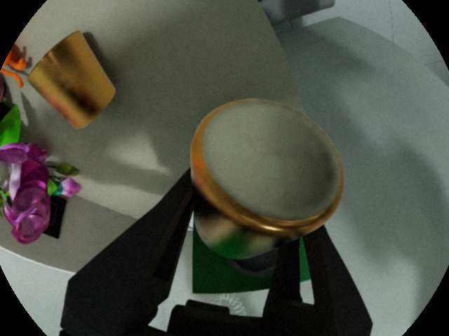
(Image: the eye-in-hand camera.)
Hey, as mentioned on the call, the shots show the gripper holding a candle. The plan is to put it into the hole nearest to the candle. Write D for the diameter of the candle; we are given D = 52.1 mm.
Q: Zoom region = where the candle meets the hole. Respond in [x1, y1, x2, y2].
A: [120, 100, 340, 320]
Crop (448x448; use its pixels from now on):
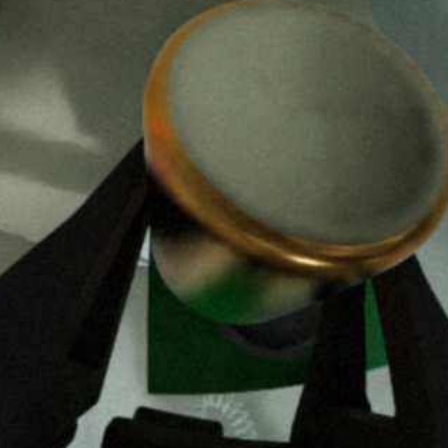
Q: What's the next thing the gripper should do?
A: Move the candle 22.8 mm right and 8.4 mm toward the bottom of the picture. Then guide it straight in.
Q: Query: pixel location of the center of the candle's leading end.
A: (242, 234)
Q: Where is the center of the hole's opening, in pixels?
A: (286, 280)
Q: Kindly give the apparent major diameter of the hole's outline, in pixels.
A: 136 px
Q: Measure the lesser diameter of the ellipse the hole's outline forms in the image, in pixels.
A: 132 px
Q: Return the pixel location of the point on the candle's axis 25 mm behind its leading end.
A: (262, 202)
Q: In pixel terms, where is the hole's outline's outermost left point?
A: (214, 280)
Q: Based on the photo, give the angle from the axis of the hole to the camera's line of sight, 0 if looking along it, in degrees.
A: 21°
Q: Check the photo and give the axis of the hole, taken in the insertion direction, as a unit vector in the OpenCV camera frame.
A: [-0.11, 0.55, 0.83]
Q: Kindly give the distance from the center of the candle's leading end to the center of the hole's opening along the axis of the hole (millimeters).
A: 31.1 mm
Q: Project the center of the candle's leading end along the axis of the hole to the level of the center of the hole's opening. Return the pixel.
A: (225, 259)
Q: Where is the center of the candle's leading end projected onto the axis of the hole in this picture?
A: (318, 261)
